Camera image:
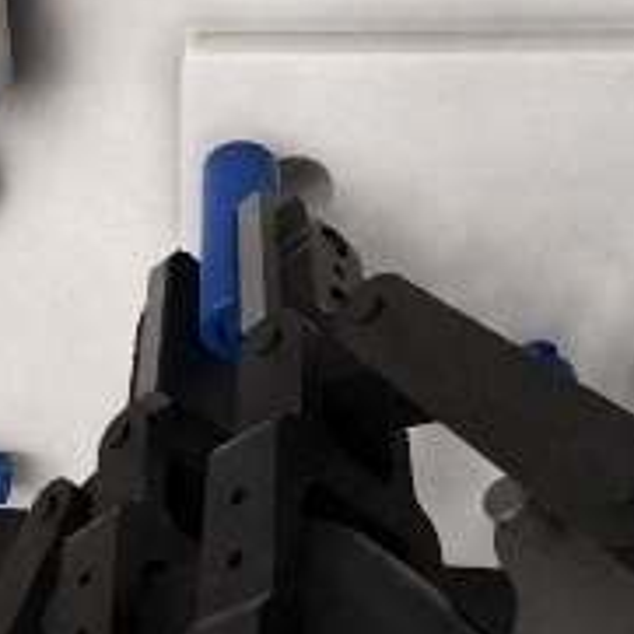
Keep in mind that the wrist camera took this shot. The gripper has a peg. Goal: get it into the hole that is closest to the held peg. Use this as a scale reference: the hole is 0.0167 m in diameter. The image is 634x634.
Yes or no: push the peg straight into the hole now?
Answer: No. Tilt the peg's back end 6.7° nearer to the camera, pivoting on its leading end. Shift the peg 11 mm to the right and 7 mm further from the camera. Then slide it straight in.

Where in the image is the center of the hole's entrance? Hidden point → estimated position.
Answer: [294, 190]

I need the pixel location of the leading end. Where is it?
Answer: [239, 171]

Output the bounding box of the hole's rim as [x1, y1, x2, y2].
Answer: [255, 157, 334, 223]

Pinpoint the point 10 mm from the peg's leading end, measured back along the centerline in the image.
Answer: [240, 199]

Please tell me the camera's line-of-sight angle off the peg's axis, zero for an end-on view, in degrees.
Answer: 36.0°

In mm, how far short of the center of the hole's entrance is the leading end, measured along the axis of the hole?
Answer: 3 mm

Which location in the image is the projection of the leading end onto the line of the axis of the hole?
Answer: [295, 197]
